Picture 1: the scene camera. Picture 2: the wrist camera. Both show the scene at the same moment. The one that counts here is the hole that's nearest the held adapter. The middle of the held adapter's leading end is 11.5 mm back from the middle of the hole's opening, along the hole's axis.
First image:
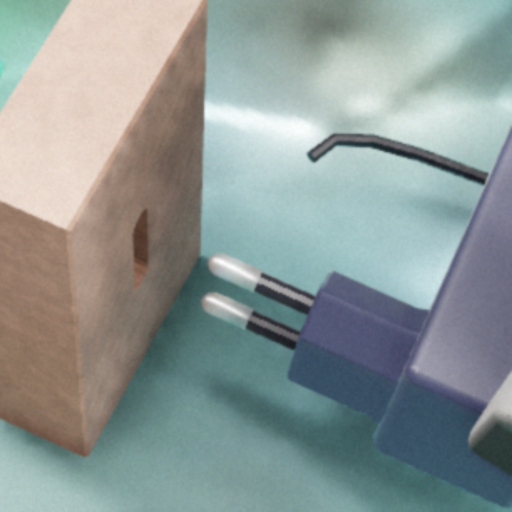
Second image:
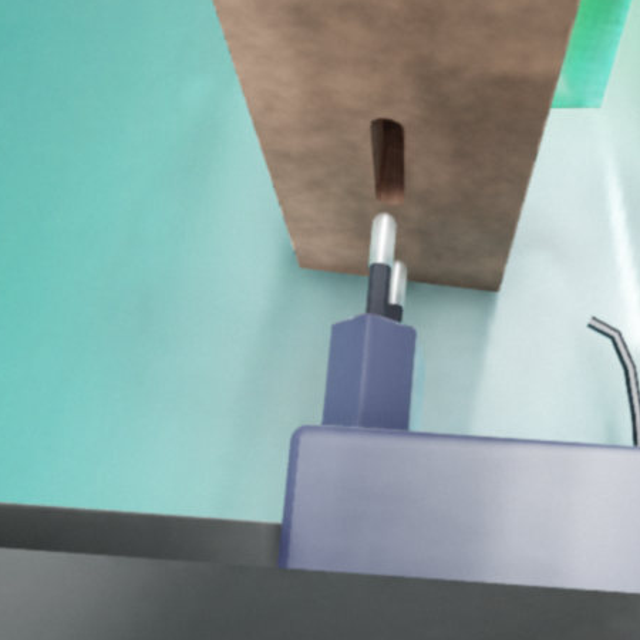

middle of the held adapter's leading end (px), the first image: [205, 279]
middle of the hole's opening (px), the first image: [140, 249]
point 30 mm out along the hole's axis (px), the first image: [300, 320]
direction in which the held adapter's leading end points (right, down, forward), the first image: [-0.91, -0.40, 0.07]
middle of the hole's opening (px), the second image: [388, 165]
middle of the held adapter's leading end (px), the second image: [391, 239]
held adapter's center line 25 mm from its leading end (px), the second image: [379, 377]
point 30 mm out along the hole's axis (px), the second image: [366, 326]
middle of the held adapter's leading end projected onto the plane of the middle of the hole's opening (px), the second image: [399, 181]
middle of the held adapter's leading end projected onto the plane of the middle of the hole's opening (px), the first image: [145, 253]
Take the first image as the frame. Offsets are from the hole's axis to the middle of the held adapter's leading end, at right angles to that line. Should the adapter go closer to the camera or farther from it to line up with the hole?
Closer
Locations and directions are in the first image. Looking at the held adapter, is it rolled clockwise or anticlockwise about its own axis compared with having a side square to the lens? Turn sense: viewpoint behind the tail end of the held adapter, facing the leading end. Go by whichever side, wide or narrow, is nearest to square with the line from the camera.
clockwise
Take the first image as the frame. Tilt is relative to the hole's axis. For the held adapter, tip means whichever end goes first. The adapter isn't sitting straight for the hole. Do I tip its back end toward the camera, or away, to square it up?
Toward
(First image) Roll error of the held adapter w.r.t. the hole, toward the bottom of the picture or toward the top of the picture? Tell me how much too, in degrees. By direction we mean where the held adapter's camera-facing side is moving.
down, 5 degrees
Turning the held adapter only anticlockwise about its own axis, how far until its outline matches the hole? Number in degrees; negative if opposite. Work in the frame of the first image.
-5
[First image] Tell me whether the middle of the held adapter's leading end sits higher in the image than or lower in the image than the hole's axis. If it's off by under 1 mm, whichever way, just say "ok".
ok
